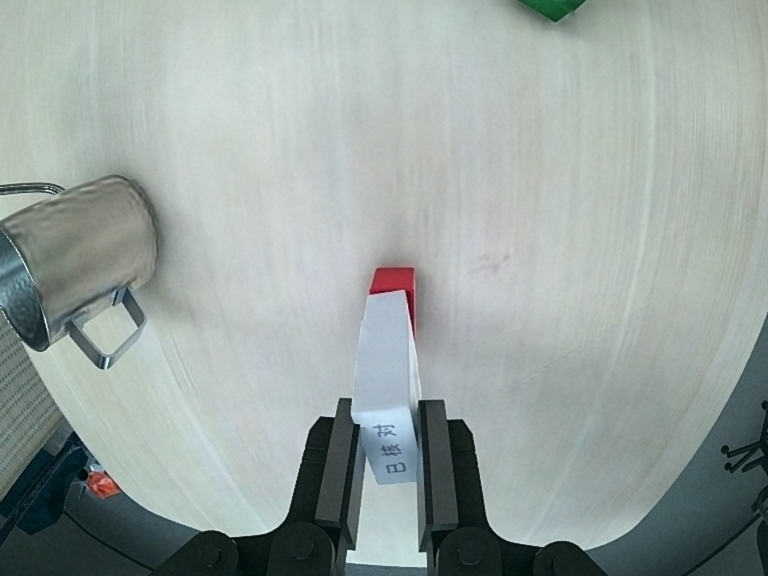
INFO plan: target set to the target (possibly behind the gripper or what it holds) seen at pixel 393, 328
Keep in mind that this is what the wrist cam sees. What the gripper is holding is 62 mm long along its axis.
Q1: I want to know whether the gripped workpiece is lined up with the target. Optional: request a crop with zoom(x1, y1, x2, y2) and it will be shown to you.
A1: zoom(220, 170, 520, 470)
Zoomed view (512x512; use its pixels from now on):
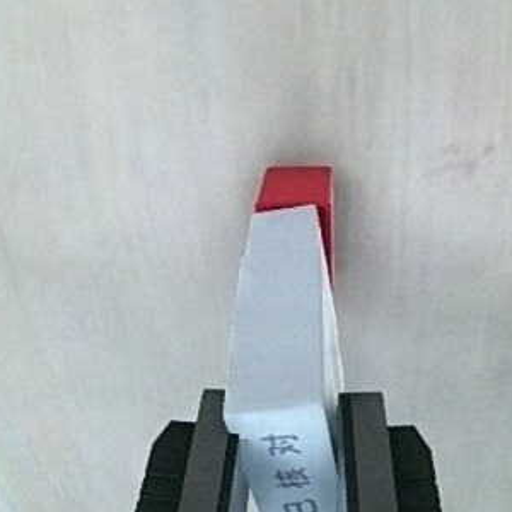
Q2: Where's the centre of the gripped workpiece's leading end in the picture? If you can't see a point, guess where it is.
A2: (296, 272)
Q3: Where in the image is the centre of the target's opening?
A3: (295, 270)
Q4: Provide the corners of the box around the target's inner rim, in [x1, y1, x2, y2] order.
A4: [258, 205, 328, 328]
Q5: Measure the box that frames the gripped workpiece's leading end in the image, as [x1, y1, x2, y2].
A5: [250, 204, 336, 331]
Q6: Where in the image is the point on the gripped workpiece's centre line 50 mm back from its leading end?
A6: (293, 427)
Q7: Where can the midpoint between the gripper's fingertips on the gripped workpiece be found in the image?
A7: (292, 457)
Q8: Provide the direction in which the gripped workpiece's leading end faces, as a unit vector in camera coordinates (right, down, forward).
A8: [0.03, -0.43, 0.90]
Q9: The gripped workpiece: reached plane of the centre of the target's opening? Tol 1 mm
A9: yes
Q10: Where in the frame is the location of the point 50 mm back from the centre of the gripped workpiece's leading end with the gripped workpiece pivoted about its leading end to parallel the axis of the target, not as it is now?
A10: (274, 427)
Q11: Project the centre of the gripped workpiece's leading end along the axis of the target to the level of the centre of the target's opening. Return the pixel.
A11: (296, 270)
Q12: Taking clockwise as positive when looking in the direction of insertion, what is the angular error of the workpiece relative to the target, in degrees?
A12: -8°
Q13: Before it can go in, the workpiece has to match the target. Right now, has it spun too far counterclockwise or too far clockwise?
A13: counterclockwise
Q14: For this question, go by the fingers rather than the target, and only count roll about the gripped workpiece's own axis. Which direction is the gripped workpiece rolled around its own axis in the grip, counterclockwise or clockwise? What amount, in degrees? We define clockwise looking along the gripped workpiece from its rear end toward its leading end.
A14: counterclockwise, 10 degrees
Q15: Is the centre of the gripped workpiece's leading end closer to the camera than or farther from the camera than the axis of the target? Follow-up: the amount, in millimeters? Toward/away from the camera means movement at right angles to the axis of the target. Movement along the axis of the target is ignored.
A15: 0 mm
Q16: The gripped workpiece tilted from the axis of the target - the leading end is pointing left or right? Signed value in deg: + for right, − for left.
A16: -4
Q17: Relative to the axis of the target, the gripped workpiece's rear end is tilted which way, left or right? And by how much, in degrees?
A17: right, 4 degrees
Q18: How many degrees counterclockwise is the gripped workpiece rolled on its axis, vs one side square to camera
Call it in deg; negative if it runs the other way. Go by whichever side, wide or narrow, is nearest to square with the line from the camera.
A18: +11
